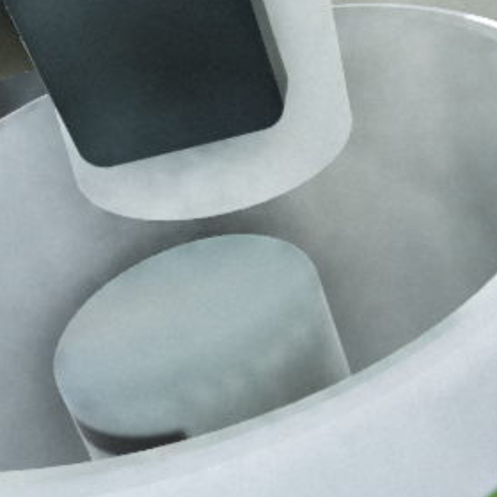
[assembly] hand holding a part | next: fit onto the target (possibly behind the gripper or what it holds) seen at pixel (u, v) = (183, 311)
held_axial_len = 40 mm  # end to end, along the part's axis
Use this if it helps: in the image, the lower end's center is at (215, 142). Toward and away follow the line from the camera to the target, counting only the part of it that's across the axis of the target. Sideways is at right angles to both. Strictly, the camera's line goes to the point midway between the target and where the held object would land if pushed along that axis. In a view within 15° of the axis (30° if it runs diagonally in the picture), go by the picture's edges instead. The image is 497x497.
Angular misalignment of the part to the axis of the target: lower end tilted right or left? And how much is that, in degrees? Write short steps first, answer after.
Lower end at (215, 142)
10 mm back along its center line: (199, 70)
If it were straight, that would be at (190, 72)
The difference has a component of 8.2 px right
At about 8.46 px/mm, that's 8.2 / 8.46 = 1.0 mm
Its back end leans asin(1.0 / 10) = 6° that way, so its lower end points left
Final answer: 6 deg left

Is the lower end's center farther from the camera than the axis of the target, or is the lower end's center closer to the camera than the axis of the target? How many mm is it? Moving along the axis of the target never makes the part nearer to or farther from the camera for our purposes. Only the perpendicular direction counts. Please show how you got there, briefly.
Lower end at (215, 142), target at (183, 311)
Gap along the axis ≈ 19.4 mm
Pushed straight on, it lands at (260, 266)
Its miss has a component of 11.0 px farther from the camera
Scale that way ≈ 4.21 px/mm
Offset = 11.0 / 4.21 = 2.6 mm
Final answer: 2.6 mm farther
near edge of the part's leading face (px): (246, 208)
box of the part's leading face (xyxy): [76, 78, 352, 221]
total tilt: 6 deg
